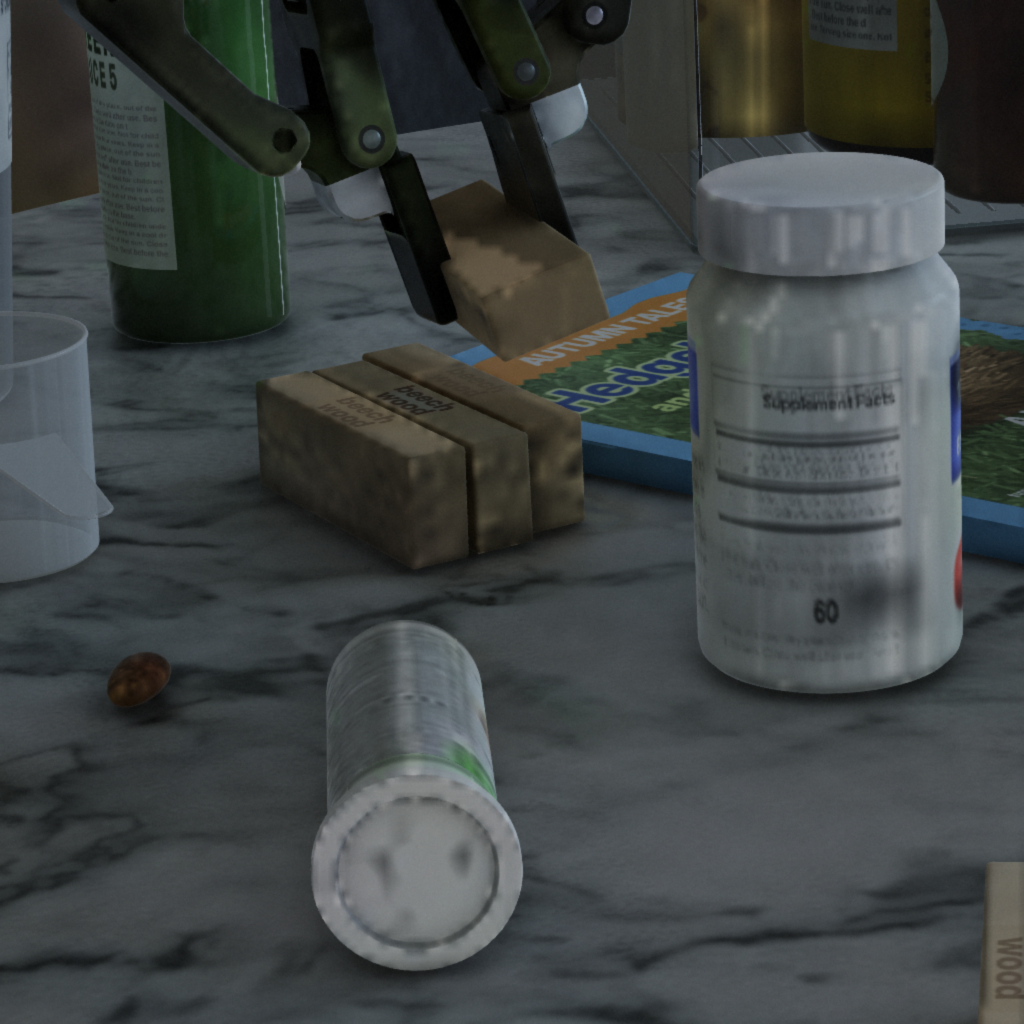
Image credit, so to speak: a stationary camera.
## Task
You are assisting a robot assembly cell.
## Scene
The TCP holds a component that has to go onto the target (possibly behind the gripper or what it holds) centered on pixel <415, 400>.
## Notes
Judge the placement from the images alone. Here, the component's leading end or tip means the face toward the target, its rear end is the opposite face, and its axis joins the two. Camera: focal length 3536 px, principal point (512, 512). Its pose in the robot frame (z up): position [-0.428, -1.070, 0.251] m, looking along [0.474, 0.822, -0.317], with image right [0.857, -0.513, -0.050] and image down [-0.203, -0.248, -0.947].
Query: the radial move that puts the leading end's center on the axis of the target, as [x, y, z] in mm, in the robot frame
[-11.1, 22.7, 0.0]

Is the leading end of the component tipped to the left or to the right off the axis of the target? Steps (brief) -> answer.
Leading end at (504, 299)
10 mm back along its center line: (490, 258)
If it were straight, that would be at (501, 255)
The difference has a component of 11.5 px to the left
At about 4.62 px/mm, that's 11.5 / 4.62 = 2.5 mm
Its rear end leans asin(2.5 / 10) = 14° that way, so its leading end points to the right
=> Right

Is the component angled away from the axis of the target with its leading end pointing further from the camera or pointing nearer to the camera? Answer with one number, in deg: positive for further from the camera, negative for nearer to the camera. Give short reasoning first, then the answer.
Leading end at (504, 299)
10 mm back along its center line: (490, 258)
If it were straight, that would be at (501, 255)
The difference has a component of 0.9 px nearer to the camera
At about 1.15 px/mm, that's 0.9 / 1.15 = 0.8 mm
Its rear end leans asin(0.8 / 10) = 5° that way, so its leading end points further from the camera
=> 5

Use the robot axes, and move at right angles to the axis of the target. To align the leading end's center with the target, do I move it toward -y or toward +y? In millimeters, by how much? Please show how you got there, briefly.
Move to the right ≈ -20.8 mm, along [0.87, -0.49, 0.00]
Move further from the camera ≈ 14.4 mm, along [0.49, 0.87, 0.00]
y: -20.8 × -0.49 + 14.4 × 0.87 = 22.7 mm
=> +y, 22.7 mm

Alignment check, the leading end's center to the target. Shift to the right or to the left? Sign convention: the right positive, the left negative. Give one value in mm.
-20.8

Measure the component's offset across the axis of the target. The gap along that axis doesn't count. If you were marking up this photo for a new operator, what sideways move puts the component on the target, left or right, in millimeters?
Left, 20.8 mm

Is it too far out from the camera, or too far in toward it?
Too far in toward the camera, 14.4 mm.

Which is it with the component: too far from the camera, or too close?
Too close to the camera, 14.4 mm.

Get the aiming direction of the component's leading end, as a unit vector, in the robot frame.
[0.25, -0.05, -0.97]

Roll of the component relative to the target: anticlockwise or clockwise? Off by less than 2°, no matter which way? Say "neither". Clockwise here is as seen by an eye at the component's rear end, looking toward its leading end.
Clockwise

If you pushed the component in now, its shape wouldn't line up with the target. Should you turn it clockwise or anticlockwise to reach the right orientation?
Turn it anticlockwise.
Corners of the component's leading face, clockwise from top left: (404, 280), (504, 239), (613, 320), (504, 365)
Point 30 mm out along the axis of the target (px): (407, 270)
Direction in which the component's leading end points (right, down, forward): [0.29, 0.88, 0.38]
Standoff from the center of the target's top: 25.9 mm
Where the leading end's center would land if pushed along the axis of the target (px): (510, 413)
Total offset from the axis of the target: 25.3 mm
